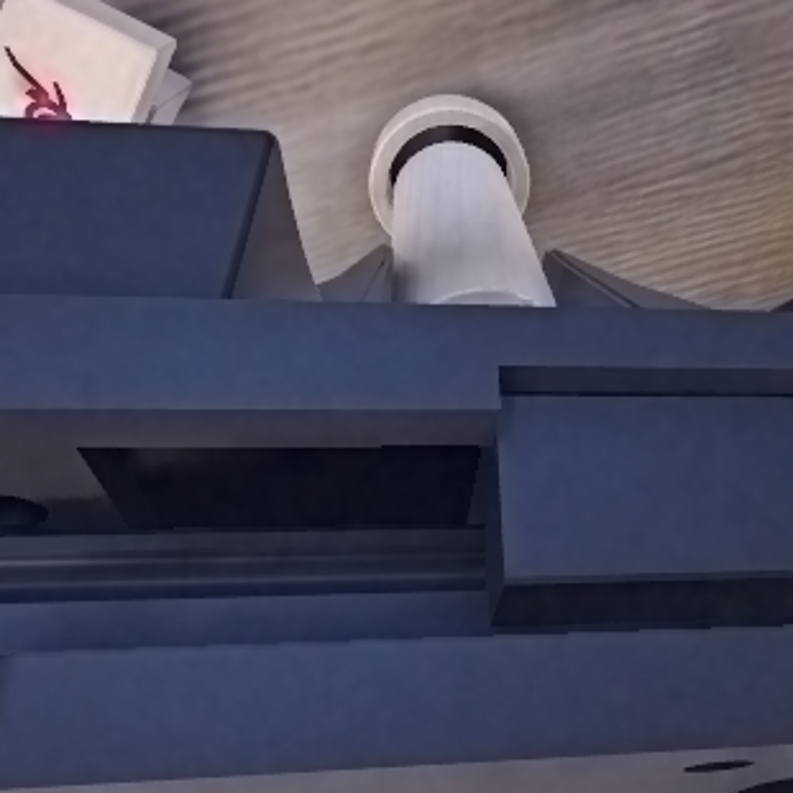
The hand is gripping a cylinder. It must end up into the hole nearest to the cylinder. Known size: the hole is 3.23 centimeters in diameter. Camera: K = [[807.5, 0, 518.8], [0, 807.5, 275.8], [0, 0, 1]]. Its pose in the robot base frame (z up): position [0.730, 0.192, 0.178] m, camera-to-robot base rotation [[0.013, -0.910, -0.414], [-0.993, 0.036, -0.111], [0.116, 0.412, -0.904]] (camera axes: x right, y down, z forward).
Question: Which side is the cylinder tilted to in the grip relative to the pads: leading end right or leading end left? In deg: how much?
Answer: 0 degrees
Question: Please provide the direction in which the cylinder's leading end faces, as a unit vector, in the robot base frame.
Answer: [-0.02, 0.01, -1.00]
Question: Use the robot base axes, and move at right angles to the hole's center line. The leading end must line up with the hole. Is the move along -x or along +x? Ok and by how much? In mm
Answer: 3 mm +x
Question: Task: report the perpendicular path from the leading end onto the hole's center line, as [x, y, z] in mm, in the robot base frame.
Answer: [2.5, 0.2, 0.0]
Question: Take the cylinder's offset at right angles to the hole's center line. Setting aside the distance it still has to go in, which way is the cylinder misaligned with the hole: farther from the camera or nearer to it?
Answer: Farther
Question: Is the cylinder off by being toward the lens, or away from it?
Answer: Away from the lens, 3 mm.
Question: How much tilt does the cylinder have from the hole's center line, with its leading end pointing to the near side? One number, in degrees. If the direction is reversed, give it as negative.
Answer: -1
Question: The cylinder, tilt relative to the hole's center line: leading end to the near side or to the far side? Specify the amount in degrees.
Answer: 1 degree to the far side
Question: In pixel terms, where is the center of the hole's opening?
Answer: (450, 186)
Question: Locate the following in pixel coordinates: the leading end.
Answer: (451, 198)
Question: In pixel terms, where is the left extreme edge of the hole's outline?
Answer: (385, 194)
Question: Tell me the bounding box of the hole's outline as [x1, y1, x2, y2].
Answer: [385, 124, 514, 246]
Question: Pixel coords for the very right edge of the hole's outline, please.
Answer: (514, 179)
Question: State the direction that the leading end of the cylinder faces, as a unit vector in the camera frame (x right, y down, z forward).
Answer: [-0.13, -0.40, 0.91]
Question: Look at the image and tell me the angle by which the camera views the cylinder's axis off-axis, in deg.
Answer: 18
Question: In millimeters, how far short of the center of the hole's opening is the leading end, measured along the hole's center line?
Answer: 2 mm
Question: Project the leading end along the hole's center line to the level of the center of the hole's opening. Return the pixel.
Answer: (451, 196)
